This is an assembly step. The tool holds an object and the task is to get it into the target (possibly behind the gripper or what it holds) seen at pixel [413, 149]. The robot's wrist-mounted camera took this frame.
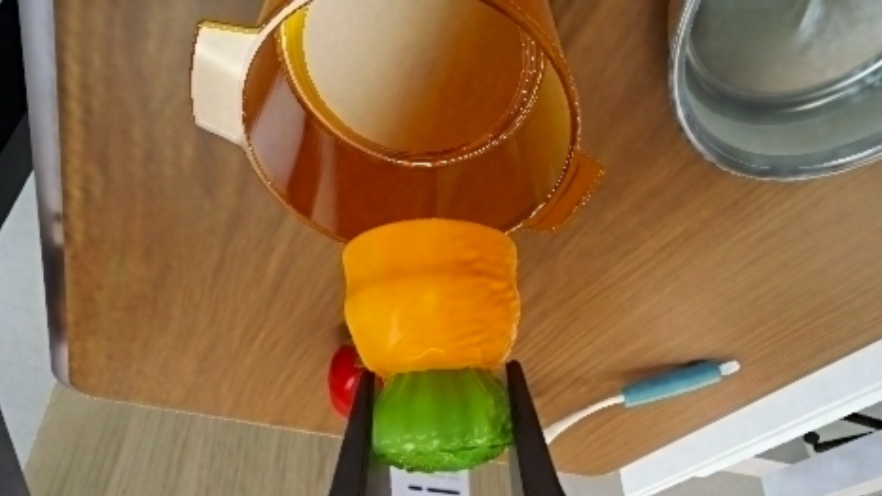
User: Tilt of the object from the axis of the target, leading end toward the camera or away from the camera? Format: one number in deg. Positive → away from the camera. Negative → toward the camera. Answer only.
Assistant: -18
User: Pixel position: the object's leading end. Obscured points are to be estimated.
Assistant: [431, 254]
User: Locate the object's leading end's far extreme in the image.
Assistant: [428, 284]
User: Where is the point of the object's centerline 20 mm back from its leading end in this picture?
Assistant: [435, 342]
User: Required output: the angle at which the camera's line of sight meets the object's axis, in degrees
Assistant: 67 degrees
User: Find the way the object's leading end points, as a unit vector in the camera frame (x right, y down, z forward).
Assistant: [-0.07, -0.97, 0.25]
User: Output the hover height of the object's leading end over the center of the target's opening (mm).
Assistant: 34.5 mm
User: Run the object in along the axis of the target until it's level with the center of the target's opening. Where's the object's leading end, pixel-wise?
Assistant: [431, 150]
